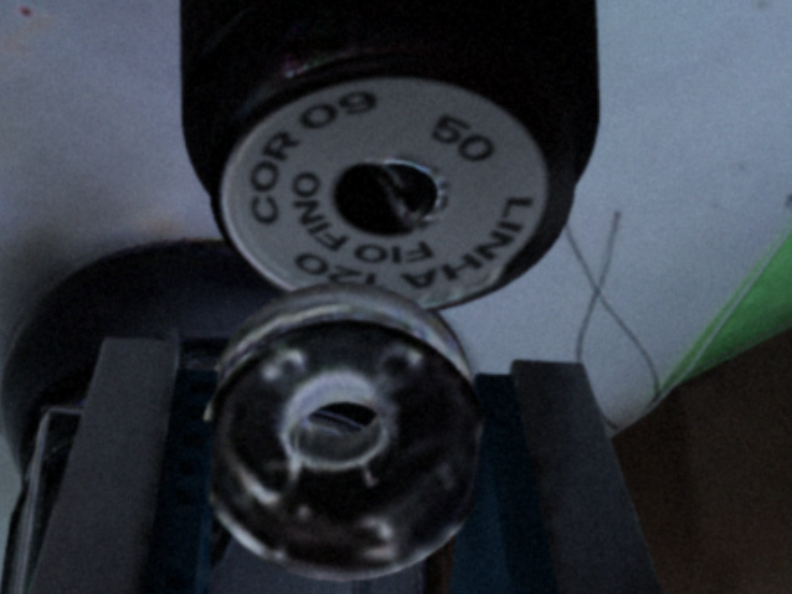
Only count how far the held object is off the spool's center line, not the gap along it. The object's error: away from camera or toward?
Away from the camera.
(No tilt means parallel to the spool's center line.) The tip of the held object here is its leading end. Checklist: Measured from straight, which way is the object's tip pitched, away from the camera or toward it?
The tip is pitched 25.2° away from the camera.
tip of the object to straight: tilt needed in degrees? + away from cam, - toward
-25.2°
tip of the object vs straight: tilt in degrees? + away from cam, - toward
+25.2°
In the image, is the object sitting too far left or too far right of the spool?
Left
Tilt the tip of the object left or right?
Right
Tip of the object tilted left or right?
Left
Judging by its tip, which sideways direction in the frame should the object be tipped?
Right
